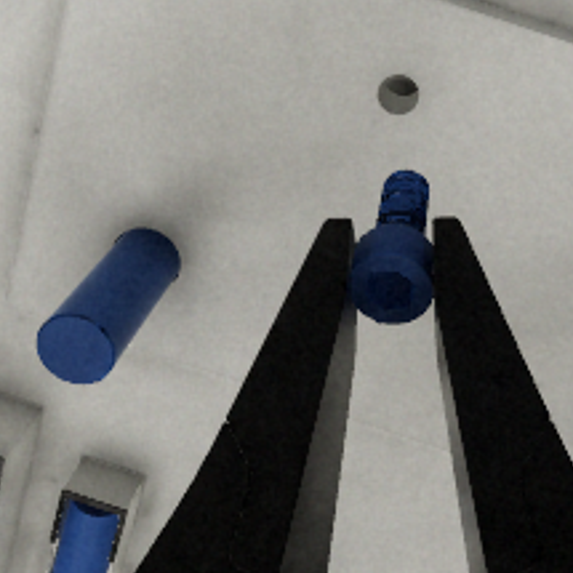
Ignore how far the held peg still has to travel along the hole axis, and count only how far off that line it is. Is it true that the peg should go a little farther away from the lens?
No
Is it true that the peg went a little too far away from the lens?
Yes
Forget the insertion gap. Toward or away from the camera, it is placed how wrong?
Too far away from the camera
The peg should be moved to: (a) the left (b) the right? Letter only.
a
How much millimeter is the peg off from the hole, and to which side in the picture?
5.7 mm to the right
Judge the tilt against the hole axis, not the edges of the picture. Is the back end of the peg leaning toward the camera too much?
No
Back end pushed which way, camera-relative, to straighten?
Toward the camera.
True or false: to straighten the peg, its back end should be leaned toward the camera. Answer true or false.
true
